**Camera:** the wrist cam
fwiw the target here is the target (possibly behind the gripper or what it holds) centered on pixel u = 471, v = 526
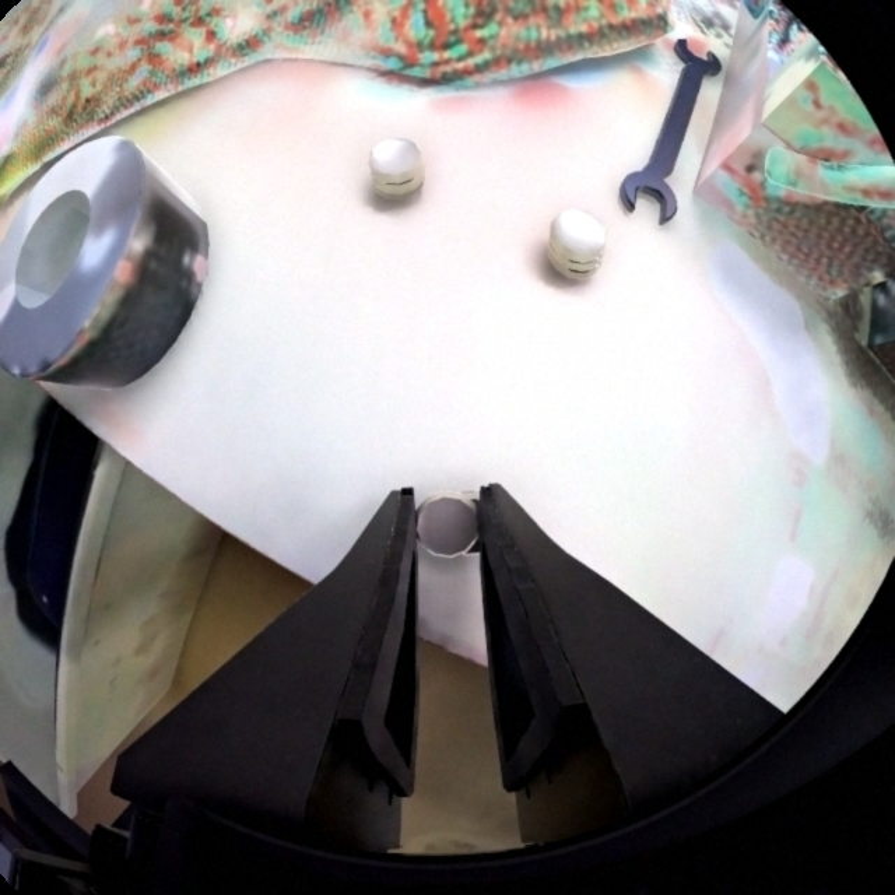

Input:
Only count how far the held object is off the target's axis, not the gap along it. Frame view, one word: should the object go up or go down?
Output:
down

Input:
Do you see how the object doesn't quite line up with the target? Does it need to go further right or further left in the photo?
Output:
It needs to go further right.

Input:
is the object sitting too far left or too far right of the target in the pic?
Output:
too far left

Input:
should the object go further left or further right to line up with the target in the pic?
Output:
further right
